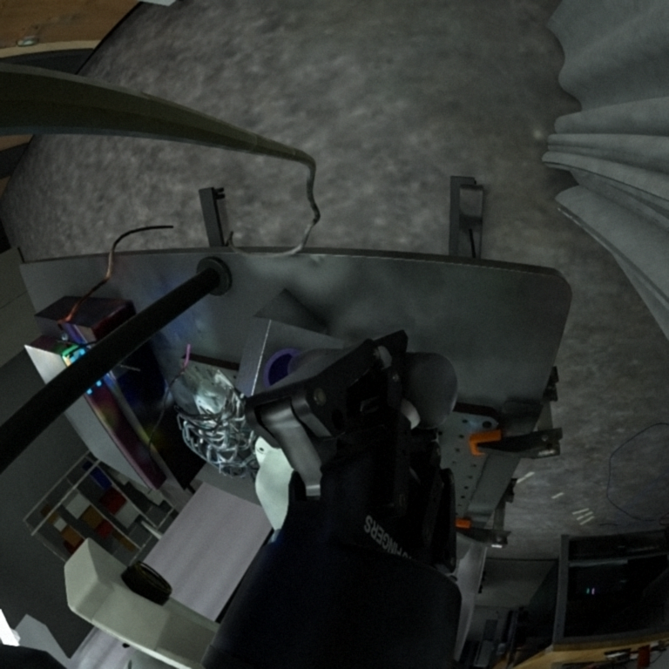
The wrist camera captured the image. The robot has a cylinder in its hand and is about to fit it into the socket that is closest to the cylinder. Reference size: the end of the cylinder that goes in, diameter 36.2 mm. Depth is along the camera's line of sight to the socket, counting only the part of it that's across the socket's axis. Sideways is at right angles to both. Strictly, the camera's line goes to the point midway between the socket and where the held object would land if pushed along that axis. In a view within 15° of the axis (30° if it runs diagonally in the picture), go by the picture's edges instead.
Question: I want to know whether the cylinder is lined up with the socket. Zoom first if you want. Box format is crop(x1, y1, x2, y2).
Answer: crop(250, 330, 350, 430)
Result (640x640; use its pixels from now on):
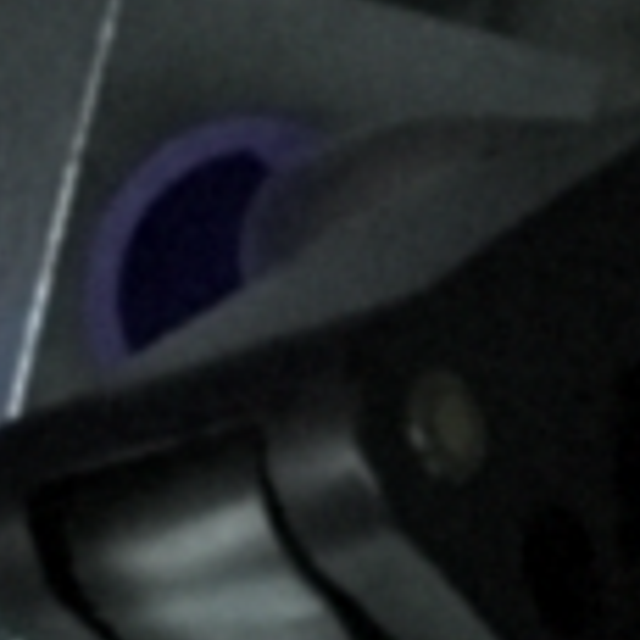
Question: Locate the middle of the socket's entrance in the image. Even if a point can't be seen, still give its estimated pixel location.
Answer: (246, 286)
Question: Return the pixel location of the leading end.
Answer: (318, 245)
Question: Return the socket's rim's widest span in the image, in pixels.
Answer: 276 px
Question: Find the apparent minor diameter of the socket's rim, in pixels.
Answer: 244 px
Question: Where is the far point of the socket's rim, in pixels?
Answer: (356, 332)
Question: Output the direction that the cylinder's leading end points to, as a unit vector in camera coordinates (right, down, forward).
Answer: [-0.55, -0.01, 0.84]
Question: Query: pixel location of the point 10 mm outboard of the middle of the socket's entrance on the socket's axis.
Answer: (278, 301)
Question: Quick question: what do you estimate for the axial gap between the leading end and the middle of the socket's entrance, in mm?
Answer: 2.3 mm
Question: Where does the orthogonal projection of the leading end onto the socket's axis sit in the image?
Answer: (253, 290)
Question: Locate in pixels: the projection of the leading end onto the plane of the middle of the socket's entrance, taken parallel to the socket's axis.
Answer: (310, 241)
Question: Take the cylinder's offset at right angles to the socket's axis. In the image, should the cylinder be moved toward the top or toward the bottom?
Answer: Bottom
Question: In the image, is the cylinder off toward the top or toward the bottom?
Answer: Top
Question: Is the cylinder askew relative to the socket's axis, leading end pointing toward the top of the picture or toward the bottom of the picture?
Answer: Down
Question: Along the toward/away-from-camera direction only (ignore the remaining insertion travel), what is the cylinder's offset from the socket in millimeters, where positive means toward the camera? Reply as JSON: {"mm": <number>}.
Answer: {"mm": -6.5}
